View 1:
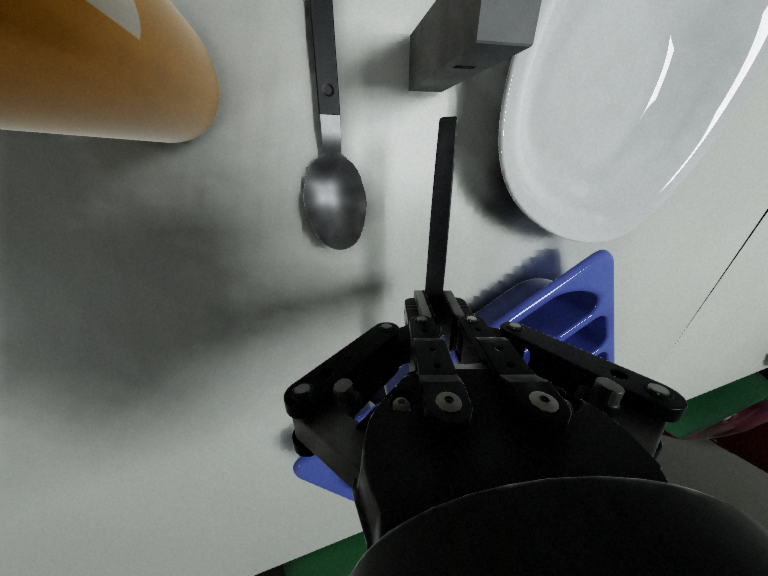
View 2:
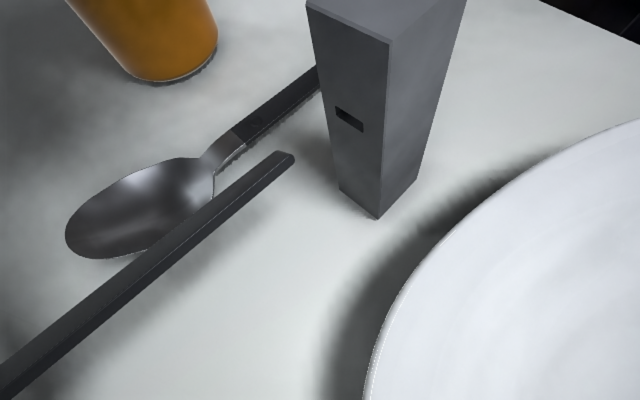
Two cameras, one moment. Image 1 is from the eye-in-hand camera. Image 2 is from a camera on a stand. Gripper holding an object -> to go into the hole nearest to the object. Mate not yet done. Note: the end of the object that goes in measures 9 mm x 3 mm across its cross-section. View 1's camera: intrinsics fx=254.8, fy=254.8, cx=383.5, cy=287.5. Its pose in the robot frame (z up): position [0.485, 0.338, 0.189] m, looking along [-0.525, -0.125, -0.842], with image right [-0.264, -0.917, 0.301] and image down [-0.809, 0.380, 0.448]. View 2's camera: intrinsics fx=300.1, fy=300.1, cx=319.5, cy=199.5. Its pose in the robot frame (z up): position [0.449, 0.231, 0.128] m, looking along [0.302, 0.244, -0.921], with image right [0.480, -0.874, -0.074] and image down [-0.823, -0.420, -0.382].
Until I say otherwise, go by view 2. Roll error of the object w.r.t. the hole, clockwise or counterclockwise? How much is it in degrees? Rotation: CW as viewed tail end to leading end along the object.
counterclockwise, 30.3°

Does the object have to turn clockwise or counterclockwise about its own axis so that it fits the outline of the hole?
clockwise

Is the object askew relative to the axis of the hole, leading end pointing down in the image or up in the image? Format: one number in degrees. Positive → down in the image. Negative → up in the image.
3.0

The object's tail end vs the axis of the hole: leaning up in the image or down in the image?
up

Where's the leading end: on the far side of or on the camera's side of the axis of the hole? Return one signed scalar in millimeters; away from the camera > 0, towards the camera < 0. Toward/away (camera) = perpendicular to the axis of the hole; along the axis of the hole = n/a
3.3

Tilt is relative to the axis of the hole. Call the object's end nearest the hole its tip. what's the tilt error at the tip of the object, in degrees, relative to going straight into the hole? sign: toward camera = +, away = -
-2.3°

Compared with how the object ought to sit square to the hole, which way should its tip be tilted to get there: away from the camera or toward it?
Toward it

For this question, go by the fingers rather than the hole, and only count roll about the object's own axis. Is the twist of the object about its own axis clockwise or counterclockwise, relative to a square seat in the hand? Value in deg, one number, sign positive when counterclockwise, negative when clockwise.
17.8
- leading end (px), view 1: (448, 116)
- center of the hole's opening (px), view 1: (464, 67)
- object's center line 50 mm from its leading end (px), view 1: (439, 222)
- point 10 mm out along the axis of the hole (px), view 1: (461, 94)
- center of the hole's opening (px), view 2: (349, 119)
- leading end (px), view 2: (288, 154)
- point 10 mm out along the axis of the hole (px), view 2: (323, 142)
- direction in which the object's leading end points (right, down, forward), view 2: [0.72, -0.64, 0.27]
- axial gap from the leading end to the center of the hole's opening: 18.5 mm
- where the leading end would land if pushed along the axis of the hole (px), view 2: (335, 111)
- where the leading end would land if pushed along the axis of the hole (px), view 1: (453, 66)

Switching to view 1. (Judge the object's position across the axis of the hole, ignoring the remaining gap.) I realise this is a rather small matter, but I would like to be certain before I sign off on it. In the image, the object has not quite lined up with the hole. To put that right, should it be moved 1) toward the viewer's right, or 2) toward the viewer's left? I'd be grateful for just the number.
1

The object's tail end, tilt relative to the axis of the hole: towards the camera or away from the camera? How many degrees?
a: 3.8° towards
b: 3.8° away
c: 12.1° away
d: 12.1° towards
a

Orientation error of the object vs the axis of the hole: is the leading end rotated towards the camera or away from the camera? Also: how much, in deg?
away, 3.8°
